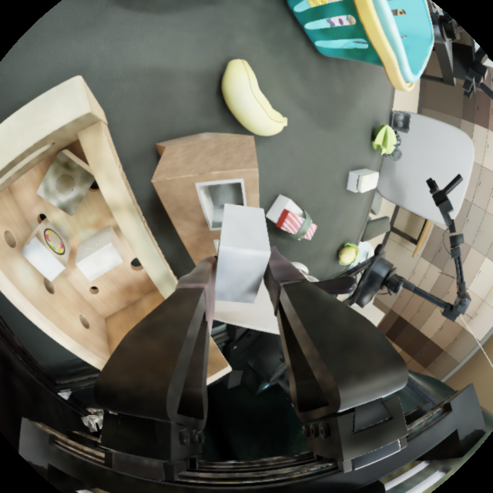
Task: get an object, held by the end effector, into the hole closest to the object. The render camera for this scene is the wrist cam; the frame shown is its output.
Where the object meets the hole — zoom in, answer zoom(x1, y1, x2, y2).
zoom(150, 120, 330, 300)
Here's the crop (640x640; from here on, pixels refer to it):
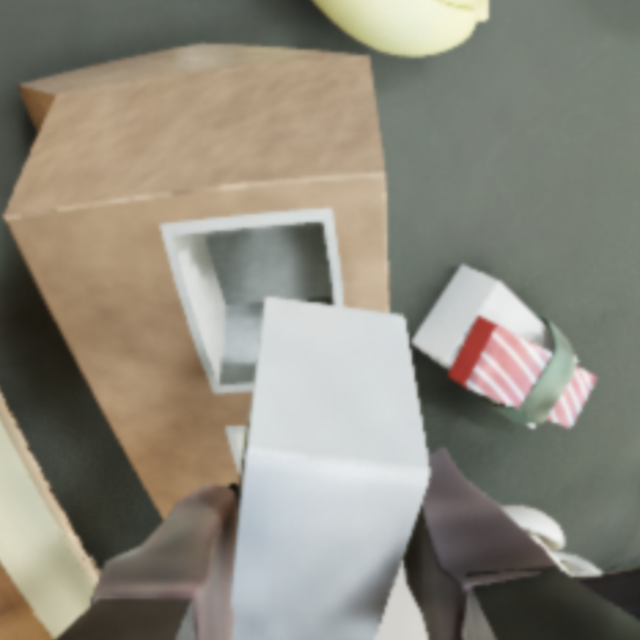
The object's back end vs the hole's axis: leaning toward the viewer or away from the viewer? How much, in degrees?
17 degrees toward
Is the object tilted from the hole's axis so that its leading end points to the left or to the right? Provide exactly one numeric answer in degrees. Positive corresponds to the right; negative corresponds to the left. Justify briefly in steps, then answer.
Leading end at (316, 398)
30 mm back along its center line: (315, 531)
If it were straight, that would be at (320, 566)
The difference has a component of 6.9 px to the left
At about 7.13 px/mm, that's 6.9 / 7.13 = 1.0 mm
Its back end leans asin(1.0 / 30) = 2° that way, so its leading end points to the right
Answer: 2
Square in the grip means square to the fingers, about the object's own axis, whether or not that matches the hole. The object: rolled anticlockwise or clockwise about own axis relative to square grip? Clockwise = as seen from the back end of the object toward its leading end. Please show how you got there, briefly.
Across its leading end, its midline runs from (252, 390) to (379, 406)
Square in the fingers, that would run from (252, 400) to (380, 397)
So it's rolled about 10° clockwise
Answer: clockwise
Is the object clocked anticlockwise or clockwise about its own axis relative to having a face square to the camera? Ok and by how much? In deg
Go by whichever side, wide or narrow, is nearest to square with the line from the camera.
8 degrees clockwise
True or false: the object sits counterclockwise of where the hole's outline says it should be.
False.
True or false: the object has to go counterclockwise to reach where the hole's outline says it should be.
True.
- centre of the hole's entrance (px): (264, 312)
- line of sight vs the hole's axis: 47 degrees
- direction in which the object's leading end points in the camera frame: [-0.02, -0.65, 0.76]
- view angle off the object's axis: 37 degrees
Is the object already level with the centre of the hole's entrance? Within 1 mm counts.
no
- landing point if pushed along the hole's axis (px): (314, 312)
